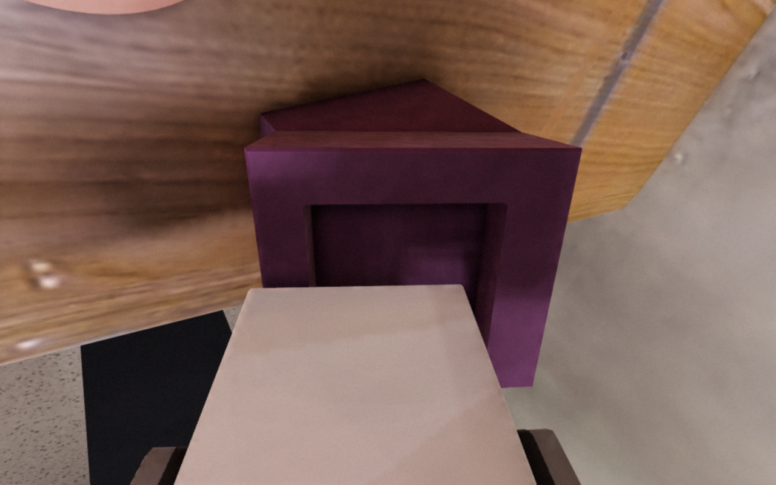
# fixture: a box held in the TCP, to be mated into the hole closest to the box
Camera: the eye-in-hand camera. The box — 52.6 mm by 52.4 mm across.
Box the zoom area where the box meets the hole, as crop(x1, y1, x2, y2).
crop(180, 5, 660, 485)
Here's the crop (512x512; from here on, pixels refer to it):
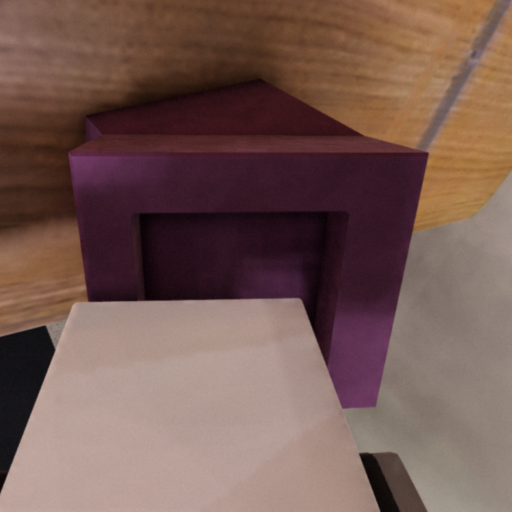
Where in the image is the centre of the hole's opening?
[239, 308]
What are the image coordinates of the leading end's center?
[191, 375]
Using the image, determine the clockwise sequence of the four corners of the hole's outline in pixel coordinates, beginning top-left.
[130, 213], [349, 211], [325, 383], [144, 391]
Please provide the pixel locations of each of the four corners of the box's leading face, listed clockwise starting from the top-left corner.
[73, 300], [301, 296], [277, 430], [103, 437]
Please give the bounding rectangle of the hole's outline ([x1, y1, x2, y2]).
[130, 211, 349, 391]
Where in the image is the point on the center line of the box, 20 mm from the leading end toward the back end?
[191, 447]
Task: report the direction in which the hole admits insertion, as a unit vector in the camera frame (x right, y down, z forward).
[-0.08, -0.38, 0.92]
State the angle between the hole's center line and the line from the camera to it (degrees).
31
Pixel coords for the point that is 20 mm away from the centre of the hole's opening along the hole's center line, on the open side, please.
[249, 352]
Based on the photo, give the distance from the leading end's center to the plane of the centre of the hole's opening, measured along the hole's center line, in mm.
10
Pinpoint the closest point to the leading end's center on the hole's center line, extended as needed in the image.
[244, 329]
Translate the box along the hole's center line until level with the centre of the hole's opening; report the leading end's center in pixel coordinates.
[190, 351]
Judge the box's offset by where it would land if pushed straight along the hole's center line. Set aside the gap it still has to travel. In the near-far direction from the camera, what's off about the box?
It's too far from the camera.
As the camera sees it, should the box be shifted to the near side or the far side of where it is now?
the near side
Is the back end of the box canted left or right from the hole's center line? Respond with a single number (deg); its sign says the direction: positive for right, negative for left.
-1
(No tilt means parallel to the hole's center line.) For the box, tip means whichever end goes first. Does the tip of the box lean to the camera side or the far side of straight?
It leans to the camera side, by 10°.
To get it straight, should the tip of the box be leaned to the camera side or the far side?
Lean it 10° to the far side.
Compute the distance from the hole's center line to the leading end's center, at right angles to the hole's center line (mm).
19
